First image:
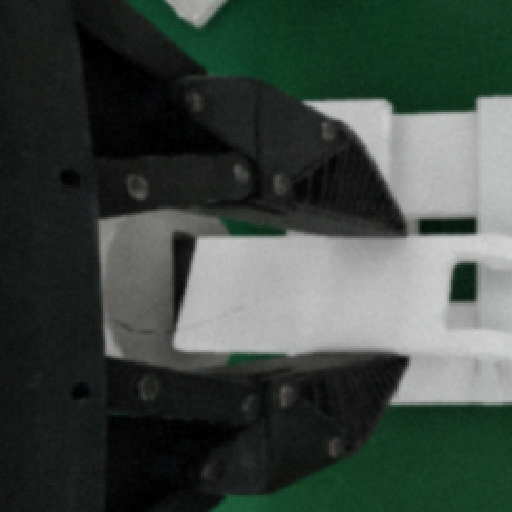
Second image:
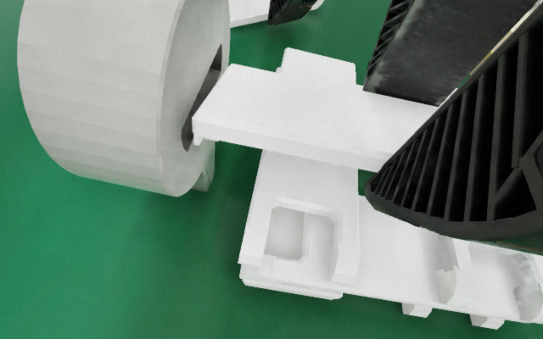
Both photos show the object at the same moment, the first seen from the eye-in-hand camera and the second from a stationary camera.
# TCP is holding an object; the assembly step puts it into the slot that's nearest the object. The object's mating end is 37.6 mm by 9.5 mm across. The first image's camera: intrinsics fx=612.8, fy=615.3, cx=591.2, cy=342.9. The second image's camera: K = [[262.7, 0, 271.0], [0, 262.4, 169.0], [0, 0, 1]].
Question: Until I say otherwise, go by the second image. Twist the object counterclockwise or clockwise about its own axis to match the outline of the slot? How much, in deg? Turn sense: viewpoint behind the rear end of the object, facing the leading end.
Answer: counterclockwise, 18 deg

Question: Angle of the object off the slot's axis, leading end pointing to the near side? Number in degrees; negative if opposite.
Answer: -1

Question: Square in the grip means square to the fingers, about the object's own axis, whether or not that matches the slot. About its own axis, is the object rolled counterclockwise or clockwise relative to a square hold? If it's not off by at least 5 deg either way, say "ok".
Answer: clockwise

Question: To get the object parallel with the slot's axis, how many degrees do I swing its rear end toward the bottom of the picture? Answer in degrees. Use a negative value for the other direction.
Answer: 1

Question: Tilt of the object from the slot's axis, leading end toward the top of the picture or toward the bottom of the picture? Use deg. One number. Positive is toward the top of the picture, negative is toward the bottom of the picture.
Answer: -1
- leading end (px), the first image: x=193, y=294
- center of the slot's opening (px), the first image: x=186, y=291
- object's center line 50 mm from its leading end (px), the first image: x=338, y=295
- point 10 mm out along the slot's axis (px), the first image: x=214, y=292
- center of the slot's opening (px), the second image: x=205, y=94
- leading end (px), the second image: x=213, y=98
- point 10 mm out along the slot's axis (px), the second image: x=238, y=102
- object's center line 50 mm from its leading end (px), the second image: x=378, y=132
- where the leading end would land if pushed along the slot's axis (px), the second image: x=204, y=96
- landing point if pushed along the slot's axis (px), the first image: x=185, y=294
